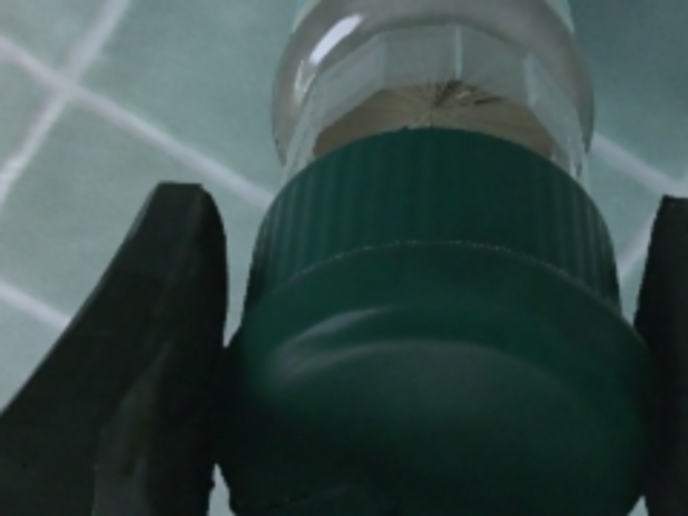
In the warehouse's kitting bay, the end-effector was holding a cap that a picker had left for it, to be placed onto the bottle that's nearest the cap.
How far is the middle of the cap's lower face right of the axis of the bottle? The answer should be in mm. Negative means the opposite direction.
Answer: 0

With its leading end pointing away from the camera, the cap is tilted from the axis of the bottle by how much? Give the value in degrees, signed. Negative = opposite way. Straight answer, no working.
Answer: -13

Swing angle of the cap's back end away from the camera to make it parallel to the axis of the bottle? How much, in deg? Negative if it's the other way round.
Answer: -13
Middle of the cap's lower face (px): [434, 270]
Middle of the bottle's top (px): [436, 214]
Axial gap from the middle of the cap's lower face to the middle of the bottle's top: 12 mm
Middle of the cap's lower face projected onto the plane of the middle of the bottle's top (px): [434, 214]
